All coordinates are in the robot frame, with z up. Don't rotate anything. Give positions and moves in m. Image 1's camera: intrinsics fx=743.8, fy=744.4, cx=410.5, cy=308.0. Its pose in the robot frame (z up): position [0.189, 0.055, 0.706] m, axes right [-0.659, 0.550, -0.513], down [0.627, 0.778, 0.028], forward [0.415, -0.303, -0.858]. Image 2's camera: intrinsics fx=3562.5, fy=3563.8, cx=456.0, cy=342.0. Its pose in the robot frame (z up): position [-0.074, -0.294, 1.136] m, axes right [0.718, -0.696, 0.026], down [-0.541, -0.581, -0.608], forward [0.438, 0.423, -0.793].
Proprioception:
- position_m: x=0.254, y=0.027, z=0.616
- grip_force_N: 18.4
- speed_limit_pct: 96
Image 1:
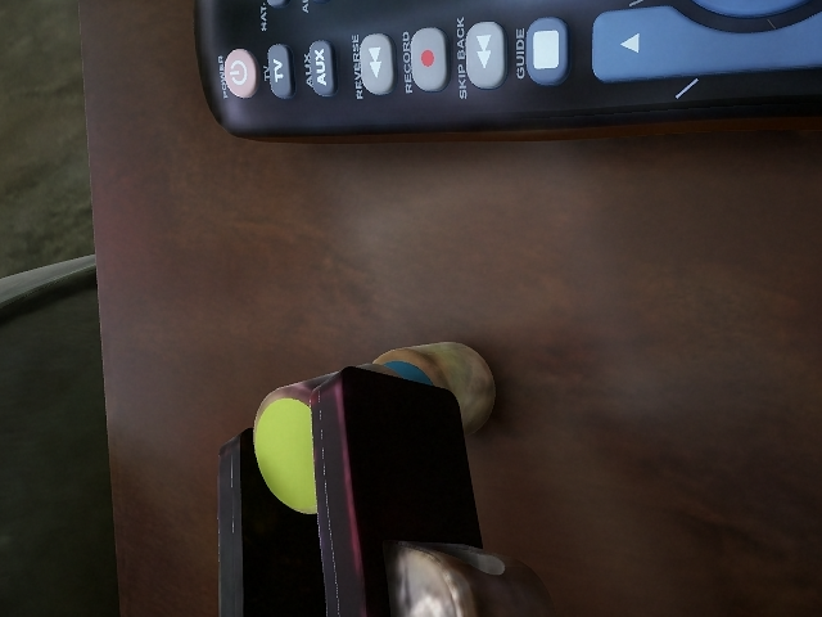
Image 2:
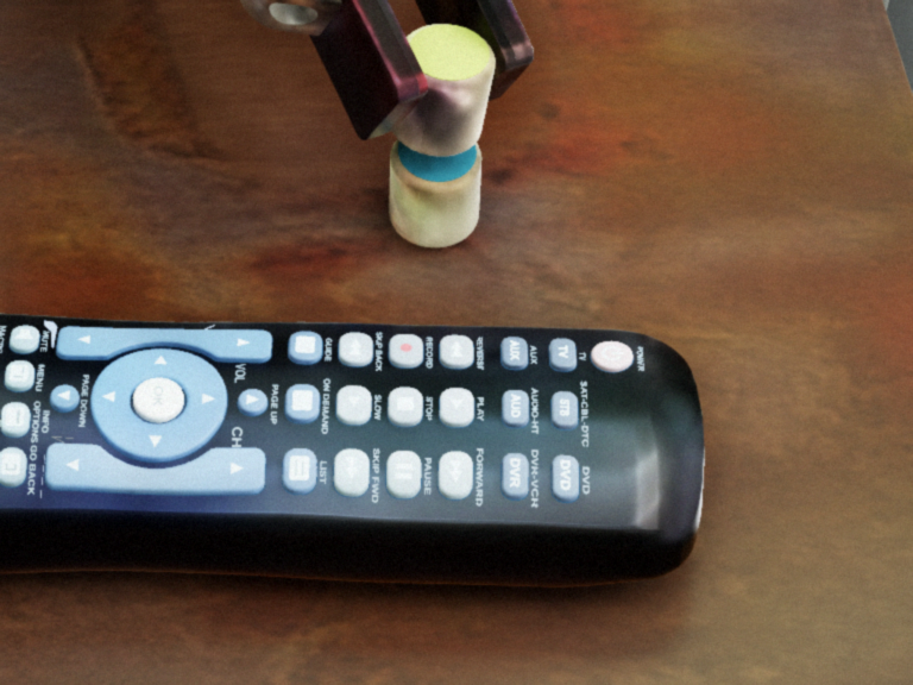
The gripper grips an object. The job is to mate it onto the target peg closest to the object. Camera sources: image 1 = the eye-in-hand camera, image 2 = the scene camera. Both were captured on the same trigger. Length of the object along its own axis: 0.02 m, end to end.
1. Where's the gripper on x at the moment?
0.254
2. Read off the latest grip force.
18.4 N
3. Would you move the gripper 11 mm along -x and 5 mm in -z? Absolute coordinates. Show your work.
Now at x=0.254, y=0.027, z=0.616
Move by x=-0.011, y=0.000, z=-0.005
x: 0.254 - 0.011 = 0.243
y: 0.027 + 0.000 = 0.027
z: 0.616 - 0.005 = 0.611
So: x=0.243, y=0.027, z=0.611
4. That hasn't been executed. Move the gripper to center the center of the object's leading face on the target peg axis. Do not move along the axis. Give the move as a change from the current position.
x=-0.001, y=-0.002, z=0.000
